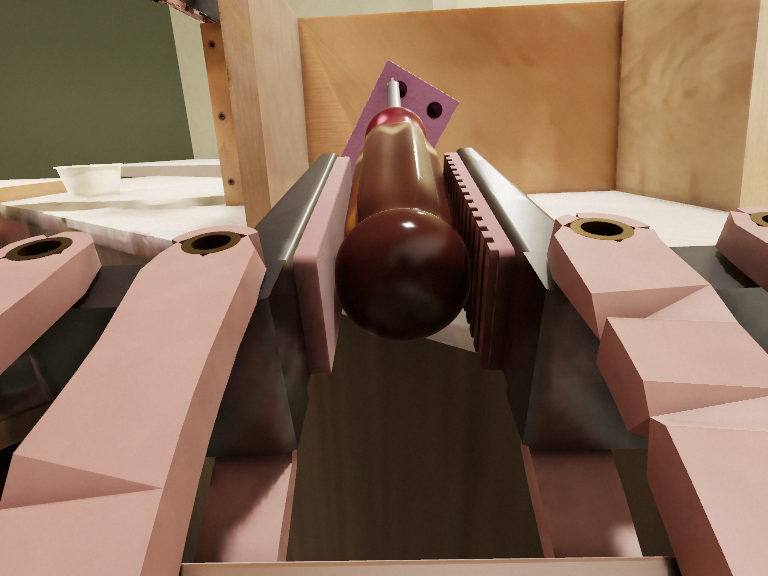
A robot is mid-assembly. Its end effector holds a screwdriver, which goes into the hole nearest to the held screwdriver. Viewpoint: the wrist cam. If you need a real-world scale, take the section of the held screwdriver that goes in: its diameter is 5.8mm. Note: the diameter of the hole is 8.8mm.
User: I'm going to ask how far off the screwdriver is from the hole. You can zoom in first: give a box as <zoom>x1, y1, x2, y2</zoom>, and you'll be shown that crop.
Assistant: <zoom>350, 40, 450, 140</zoom>
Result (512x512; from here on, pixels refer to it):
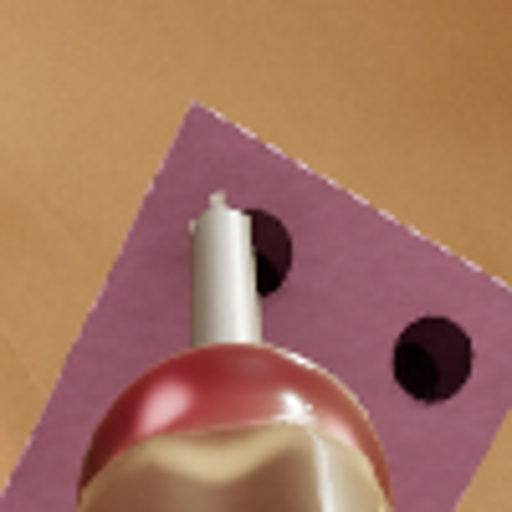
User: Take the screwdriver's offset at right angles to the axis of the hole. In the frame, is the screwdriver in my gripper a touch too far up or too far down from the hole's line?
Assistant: up
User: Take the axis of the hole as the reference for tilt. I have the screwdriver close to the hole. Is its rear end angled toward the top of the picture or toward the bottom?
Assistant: Bottom
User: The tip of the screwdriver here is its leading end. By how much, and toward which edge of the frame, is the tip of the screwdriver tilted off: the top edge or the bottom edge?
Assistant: 16° toward the top edge
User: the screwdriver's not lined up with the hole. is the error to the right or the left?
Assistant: to the left
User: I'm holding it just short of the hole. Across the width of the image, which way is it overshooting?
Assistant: To the left.
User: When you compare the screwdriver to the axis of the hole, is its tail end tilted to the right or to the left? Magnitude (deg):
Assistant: 0 degrees
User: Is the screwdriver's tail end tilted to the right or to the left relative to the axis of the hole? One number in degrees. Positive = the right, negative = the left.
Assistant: 0
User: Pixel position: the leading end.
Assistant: (220, 221)
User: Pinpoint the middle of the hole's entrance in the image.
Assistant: (251, 254)
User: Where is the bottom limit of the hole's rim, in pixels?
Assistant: (251, 299)
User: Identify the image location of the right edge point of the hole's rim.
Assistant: (293, 254)
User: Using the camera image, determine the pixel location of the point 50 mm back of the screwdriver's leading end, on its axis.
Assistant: (224, 327)
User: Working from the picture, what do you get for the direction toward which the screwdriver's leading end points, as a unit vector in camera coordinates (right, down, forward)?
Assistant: [0.01, -0.56, 0.83]
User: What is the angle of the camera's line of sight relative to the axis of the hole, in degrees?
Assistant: 6 degrees
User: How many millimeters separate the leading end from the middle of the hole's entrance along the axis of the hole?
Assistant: Can't tell exactly when looking along the axis: probably 0 to 25 mm. A look from the side would settle it.
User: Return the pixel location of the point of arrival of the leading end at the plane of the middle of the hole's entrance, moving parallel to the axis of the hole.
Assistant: (218, 238)
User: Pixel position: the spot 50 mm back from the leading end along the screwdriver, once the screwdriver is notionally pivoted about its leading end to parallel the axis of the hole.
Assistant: (226, 142)
